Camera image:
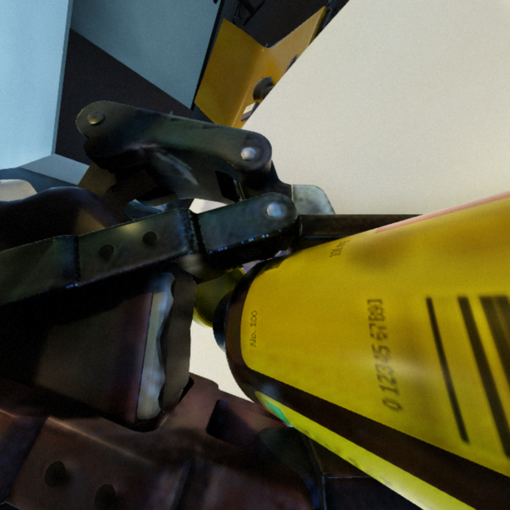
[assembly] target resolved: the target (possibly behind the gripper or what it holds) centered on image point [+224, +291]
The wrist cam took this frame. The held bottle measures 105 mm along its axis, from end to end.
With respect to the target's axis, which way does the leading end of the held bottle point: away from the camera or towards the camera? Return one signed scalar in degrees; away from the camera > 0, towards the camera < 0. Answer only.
1

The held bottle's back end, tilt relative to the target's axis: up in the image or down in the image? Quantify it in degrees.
1° down

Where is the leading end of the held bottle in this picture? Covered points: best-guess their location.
(242,320)

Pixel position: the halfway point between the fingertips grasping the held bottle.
(439,329)

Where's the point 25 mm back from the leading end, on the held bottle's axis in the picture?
(280,324)

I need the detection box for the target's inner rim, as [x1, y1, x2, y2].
[194, 261, 248, 324]

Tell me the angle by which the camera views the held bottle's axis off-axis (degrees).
35

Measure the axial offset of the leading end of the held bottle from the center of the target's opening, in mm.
15.5

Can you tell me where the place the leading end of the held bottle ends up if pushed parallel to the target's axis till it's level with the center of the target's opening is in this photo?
(225,319)

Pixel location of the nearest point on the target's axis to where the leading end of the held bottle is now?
(240,289)
